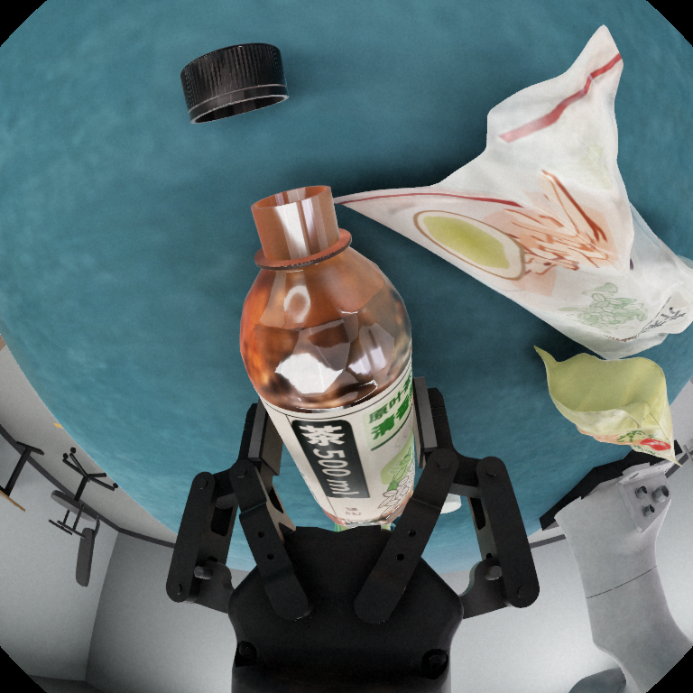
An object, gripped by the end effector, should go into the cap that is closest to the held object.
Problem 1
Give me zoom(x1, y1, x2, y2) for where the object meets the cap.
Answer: zoom(100, 70, 490, 460)
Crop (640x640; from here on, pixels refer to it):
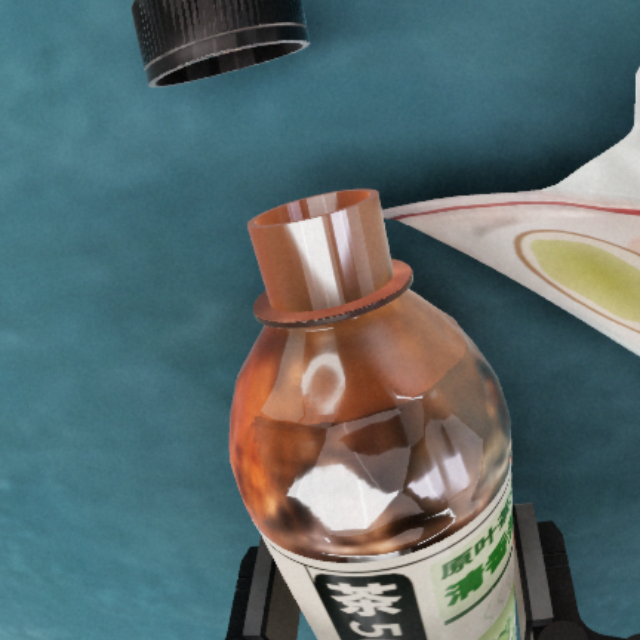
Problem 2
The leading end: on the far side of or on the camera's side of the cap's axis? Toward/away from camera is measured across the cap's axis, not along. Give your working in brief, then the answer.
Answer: Leading end at (312, 206), cap at (229, 63)
Gap along the axis ≈ 31.0 mm
Pushed straight in, it lands at (278, 47)
Its miss has a component of 3.0 px towards the camera
Scale that way ≈ 0.69 px/mm
Offset = 3.0 / 0.69 = 4.3 mm
Final answer: Camera's side
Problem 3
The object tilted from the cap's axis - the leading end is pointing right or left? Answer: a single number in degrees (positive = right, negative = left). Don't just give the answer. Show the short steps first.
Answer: Leading end at (312, 206)
50 mm back along its center line: (365, 420)
If it were straight, that would be at (362, 421)
The difference has a component of 3.3 px right
At about 4.35 px/mm, that's 3.3 / 4.35 = 0.8 mm
Its back end leans asin(0.8 / 50) = 1° that way, so its leading end points left
Final answer: -1
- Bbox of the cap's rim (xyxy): [155, 42, 303, 85]
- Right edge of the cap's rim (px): (303, 45)
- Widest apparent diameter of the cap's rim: 153 px
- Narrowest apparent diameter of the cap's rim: 19 px
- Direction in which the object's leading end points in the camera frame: [-0.16, -0.76, -0.62]
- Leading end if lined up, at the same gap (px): (265, 214)
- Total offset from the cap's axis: 10.0 mm
